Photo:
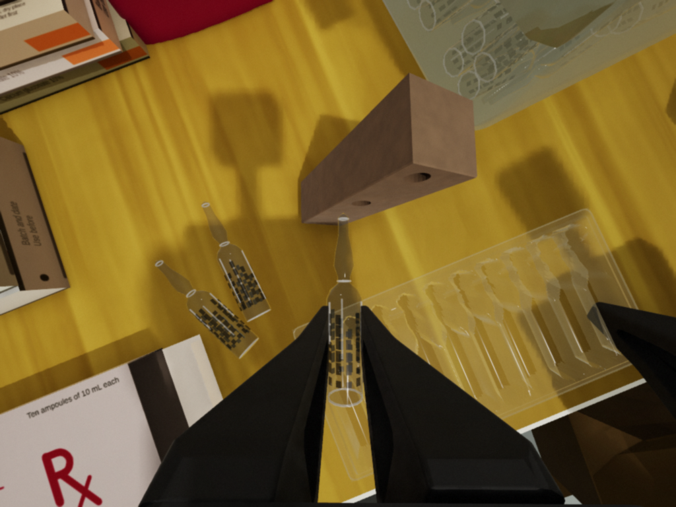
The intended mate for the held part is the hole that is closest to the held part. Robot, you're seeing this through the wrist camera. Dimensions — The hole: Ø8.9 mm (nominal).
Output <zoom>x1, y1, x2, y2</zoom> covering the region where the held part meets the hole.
<zoom>290, 170, 390, 270</zoom>
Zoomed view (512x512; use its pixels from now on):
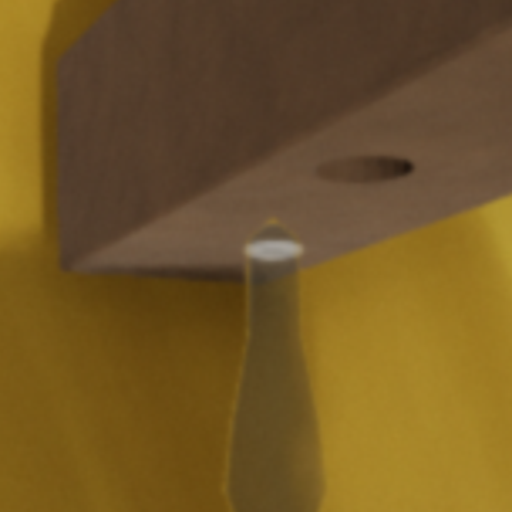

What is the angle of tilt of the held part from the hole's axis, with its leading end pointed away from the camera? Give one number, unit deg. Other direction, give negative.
1

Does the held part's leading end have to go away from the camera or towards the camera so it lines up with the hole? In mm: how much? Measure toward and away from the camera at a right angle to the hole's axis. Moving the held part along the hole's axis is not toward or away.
4.6 mm towards

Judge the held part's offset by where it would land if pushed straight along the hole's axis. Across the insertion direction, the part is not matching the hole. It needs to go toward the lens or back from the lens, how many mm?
Toward the lens, 4.6 mm.
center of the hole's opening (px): (363, 170)
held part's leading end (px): (273, 218)
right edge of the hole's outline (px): (413, 168)
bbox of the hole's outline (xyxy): [313, 156, 413, 182]
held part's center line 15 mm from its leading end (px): (274, 380)
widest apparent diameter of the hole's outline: 99 px
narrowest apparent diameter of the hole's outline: 26 px
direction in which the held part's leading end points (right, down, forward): [-0.01, -1.00, 0.07]
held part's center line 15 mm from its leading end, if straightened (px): (277, 380)
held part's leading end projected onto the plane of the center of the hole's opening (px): (272, 186)
